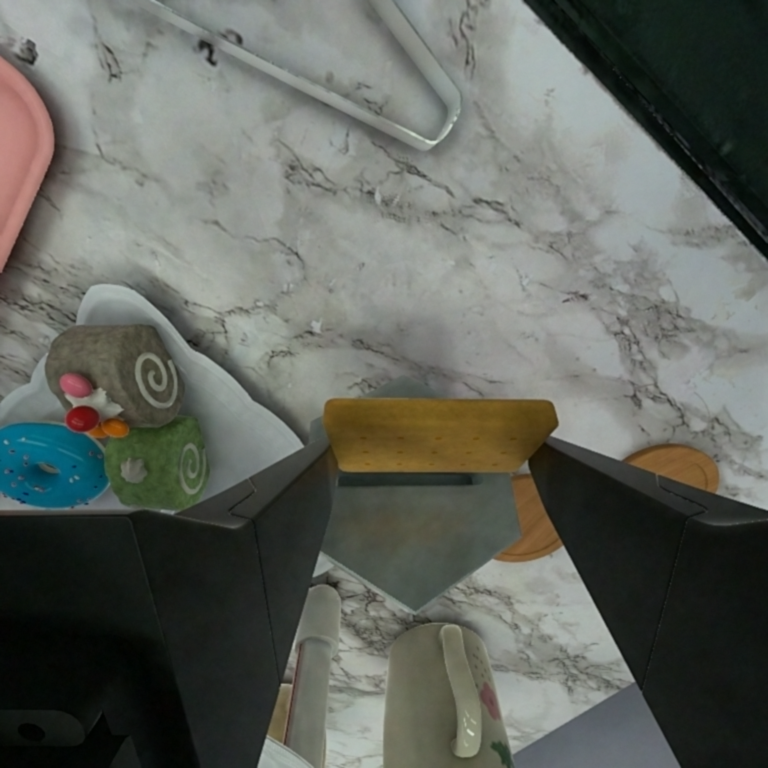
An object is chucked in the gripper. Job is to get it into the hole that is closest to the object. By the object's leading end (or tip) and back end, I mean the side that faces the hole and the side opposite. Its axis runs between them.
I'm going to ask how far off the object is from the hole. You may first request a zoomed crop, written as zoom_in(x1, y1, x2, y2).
zoom_in(280, 260, 610, 590)
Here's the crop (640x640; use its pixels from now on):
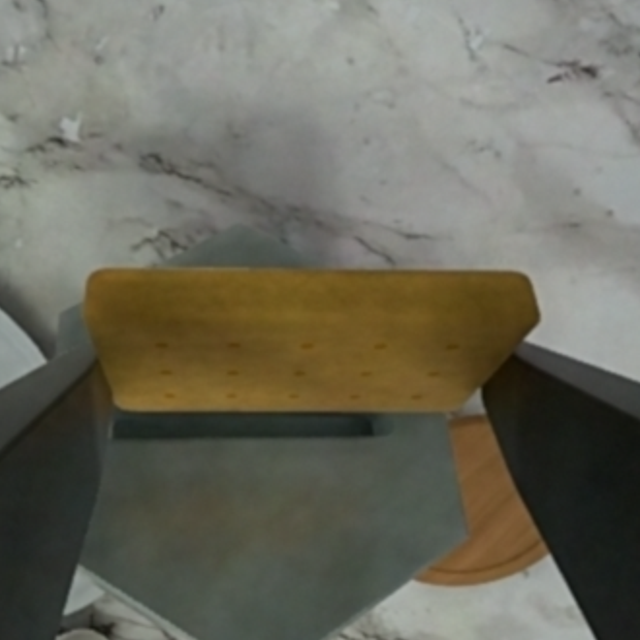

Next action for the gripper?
Shift the object 5.2 mm to the left and 2.5 mm further from the camera. Then slide it straight in.

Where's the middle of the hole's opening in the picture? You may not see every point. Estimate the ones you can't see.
(249, 416)

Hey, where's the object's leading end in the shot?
(286, 392)

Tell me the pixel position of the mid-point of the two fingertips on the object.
(287, 374)

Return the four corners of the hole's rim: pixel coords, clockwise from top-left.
(105, 395), (389, 393), (396, 437), (102, 440)

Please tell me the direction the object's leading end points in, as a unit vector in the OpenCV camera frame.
[-0.01, 0.53, 0.85]

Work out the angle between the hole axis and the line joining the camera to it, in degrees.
17

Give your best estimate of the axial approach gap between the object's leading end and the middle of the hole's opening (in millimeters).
27.4

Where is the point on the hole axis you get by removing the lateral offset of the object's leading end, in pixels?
(261, 368)

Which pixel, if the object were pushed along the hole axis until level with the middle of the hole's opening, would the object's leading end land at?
(270, 436)
